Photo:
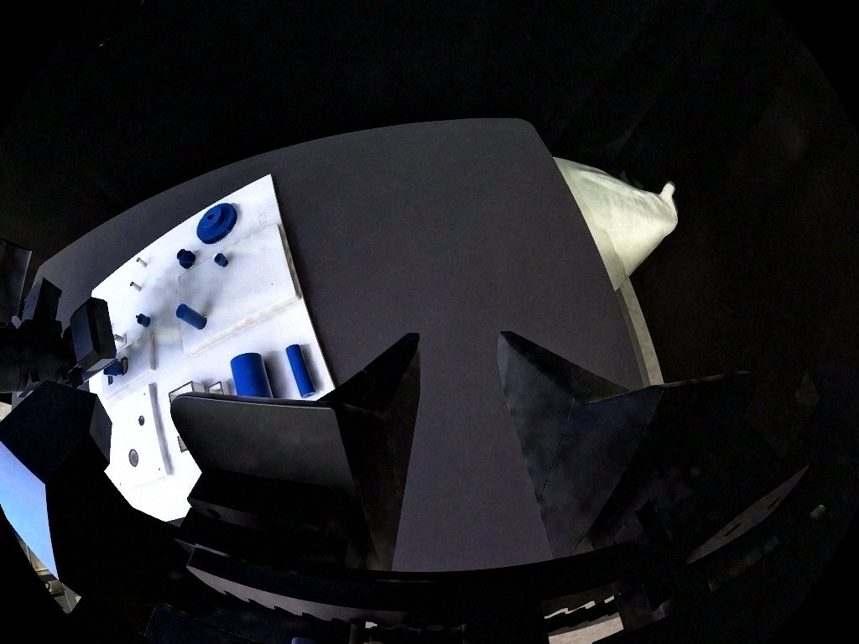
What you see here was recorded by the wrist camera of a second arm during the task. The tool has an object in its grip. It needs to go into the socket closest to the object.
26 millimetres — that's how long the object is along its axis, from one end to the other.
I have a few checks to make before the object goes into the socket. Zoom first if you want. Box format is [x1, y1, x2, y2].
[100, 310, 200, 410]
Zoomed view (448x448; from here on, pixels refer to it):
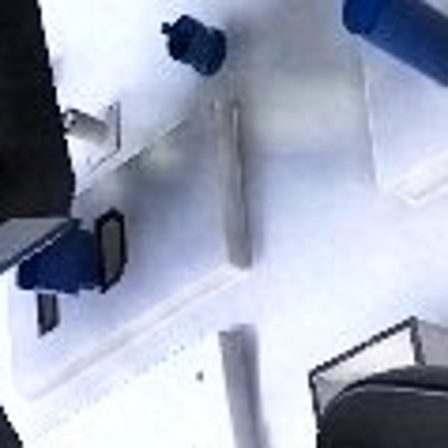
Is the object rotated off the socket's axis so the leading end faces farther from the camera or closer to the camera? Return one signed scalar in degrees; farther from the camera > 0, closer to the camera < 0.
4
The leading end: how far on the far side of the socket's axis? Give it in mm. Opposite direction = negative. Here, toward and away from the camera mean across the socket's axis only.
2.3
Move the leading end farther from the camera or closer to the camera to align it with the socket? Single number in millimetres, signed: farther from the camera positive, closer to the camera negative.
-2.3
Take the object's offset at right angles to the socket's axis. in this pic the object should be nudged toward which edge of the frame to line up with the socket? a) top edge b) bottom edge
a
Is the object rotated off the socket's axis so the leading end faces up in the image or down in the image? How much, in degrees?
6 degrees up
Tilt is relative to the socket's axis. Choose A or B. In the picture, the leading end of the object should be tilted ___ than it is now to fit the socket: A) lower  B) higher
A
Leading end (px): [91, 261]
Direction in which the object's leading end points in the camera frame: [-0.06, 0.24, 0.97]
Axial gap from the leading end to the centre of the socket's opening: 4.6 mm
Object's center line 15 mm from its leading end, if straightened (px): [54, 248]
